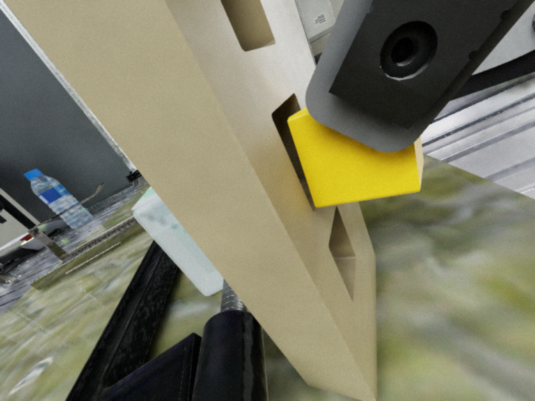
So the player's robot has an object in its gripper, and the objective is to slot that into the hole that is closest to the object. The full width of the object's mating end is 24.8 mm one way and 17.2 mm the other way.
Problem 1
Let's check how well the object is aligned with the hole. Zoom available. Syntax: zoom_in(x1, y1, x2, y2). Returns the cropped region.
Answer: zoom_in(210, 40, 440, 270)
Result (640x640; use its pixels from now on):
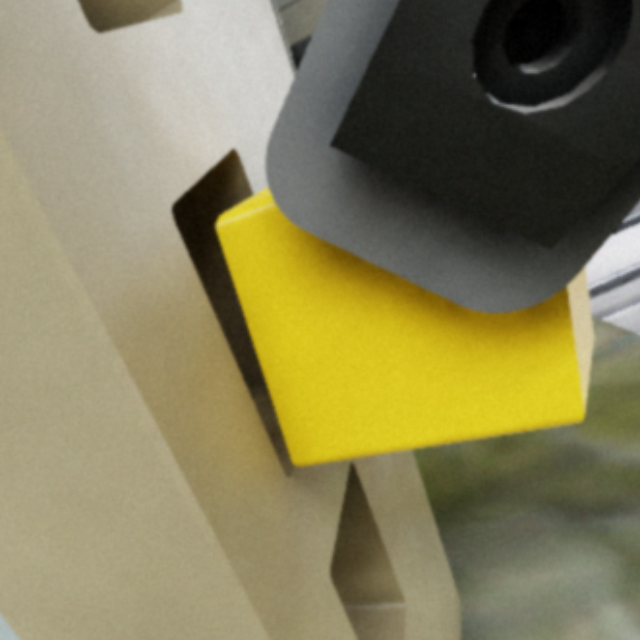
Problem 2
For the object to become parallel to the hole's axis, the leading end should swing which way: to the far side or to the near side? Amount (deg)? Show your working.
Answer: If it were straight, the object would be seen about 71° from end-on
It's seen about 73° from end-on
Its tail end leans 73 - 71 = 2° to the far side, so its leading end points to the near side
Answer: far side, 2°
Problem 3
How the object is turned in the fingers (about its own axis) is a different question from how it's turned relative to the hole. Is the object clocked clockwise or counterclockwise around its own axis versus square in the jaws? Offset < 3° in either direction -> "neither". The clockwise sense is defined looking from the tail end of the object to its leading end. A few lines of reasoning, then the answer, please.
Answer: Across its leading end, its midline runs from (240, 200) to (311, 431)
Square in the fingers, that would run from (237, 203) to (313, 427)
So it's rolled about 5° clockwise
Answer: clockwise
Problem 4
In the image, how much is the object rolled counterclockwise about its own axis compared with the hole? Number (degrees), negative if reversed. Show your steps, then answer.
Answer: Across its leading end, its midline runs from (240, 200) to (311, 431)
Matched to the hole, that would run from (236, 205) to (314, 424)
So it's rolled about 8° clockwise
Answer: -8
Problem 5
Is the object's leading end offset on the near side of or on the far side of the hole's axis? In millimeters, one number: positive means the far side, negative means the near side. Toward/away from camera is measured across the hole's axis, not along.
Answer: 0.1
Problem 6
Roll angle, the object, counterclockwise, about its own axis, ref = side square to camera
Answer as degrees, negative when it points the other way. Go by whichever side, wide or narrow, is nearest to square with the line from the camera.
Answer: 14
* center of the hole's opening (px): (261, 310)
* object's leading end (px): (278, 324)
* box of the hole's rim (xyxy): [168, 145, 321, 483]
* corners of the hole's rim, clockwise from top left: (168, 208), (235, 145), (321, 376), (289, 483)
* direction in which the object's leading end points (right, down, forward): [-0.85, 0.15, 0.50]
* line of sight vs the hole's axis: 70°
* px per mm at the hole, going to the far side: 3.4
